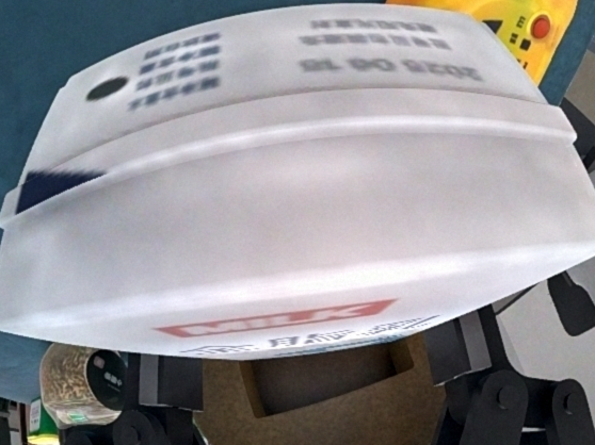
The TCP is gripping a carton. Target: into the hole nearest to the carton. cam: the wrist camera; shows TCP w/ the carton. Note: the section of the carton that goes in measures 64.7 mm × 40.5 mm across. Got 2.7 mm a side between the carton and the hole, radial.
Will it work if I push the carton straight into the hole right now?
Not yet. Swing the carton's rear end 12 degrees away from the camera, pivoting on its leading end. Roll it 11 degrees counterclockwise, as seen from its rear end. Shift the carton 3.2 mm right and 15.7 mm towards the camera. Then push it straight in.
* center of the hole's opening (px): x=320, y=344
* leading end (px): x=310, y=305
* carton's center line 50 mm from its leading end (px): x=300, y=269
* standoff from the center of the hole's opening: 5.3 mm
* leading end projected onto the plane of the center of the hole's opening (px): x=310, y=309
